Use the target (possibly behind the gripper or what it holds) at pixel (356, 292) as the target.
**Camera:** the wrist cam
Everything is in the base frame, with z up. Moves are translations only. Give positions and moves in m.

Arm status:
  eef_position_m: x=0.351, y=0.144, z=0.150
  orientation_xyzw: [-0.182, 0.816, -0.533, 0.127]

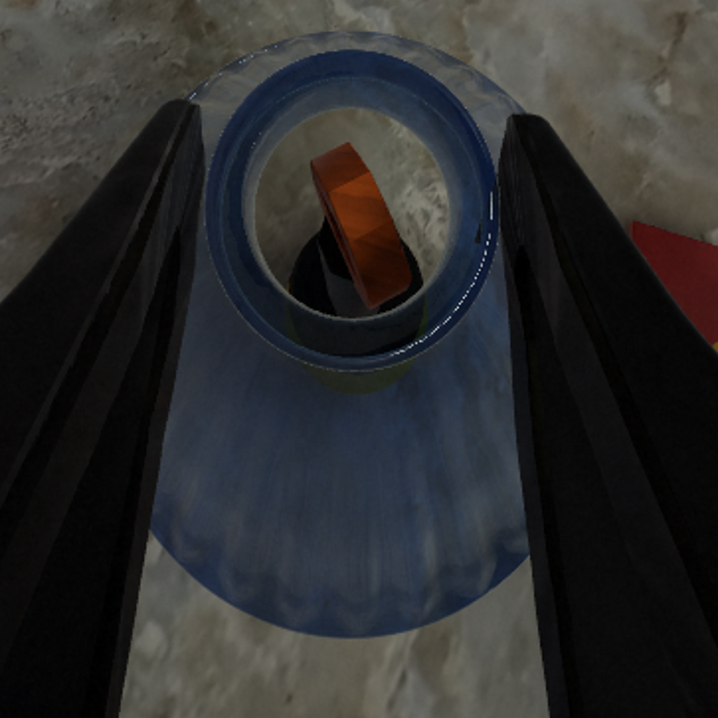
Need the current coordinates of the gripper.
x=0.351, y=0.144, z=0.150
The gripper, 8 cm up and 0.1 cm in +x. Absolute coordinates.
x=0.352, y=0.144, z=0.230
